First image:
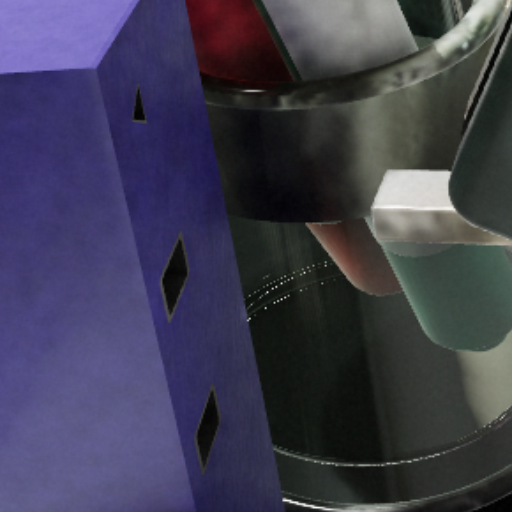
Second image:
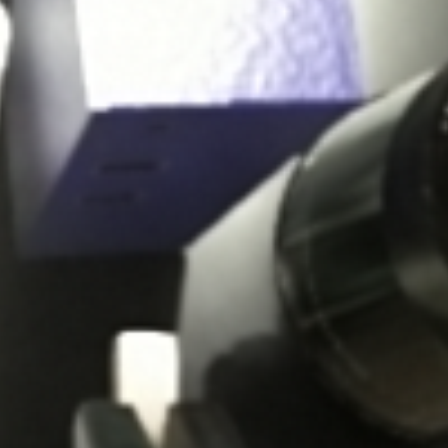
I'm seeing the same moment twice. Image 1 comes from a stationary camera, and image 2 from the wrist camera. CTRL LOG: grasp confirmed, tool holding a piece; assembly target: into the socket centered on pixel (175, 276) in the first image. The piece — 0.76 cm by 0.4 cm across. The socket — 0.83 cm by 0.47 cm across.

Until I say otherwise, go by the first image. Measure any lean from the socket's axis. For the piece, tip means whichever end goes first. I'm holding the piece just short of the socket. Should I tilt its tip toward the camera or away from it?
Toward the camera.

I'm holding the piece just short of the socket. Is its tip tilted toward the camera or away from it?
Away from the camera.

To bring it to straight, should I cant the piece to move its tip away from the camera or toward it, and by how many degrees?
Tip toward the camera, 3.8°

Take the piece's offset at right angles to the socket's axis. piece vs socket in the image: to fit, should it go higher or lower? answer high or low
low

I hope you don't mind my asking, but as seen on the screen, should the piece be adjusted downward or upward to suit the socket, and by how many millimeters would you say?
Downward, 6.8 mm

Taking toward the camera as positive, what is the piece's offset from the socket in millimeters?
6.4 mm

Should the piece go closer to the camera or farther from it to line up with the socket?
Farther

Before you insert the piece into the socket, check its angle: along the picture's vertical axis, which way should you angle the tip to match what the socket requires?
Down

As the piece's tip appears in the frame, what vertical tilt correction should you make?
Tip tilted down

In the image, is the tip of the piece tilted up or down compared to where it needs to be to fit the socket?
up
